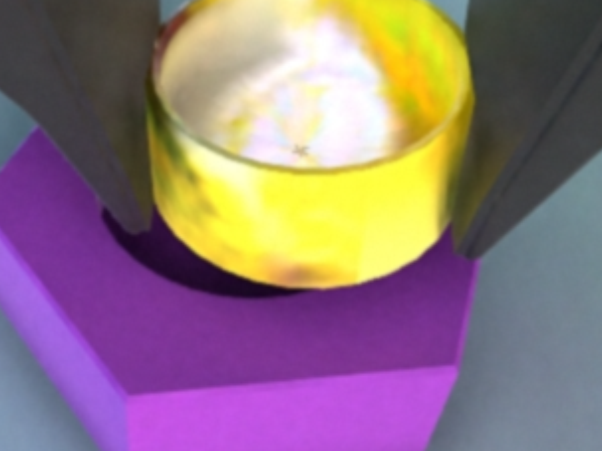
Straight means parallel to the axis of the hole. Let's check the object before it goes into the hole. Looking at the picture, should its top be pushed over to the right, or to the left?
Right
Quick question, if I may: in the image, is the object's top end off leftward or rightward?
It is off 3.7° leftward.
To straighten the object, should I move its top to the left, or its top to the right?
Top to the right
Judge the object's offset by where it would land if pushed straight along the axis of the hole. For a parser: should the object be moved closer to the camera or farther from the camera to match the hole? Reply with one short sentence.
It should be moved farther from the camera.
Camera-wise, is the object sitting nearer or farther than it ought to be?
nearer
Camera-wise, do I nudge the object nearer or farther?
farther
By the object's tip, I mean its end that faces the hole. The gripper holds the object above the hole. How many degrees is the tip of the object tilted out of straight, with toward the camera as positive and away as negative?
-3.5°
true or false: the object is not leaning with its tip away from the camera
false
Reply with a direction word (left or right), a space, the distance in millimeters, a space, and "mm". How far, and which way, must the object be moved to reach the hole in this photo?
left 7 mm
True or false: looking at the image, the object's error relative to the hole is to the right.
True
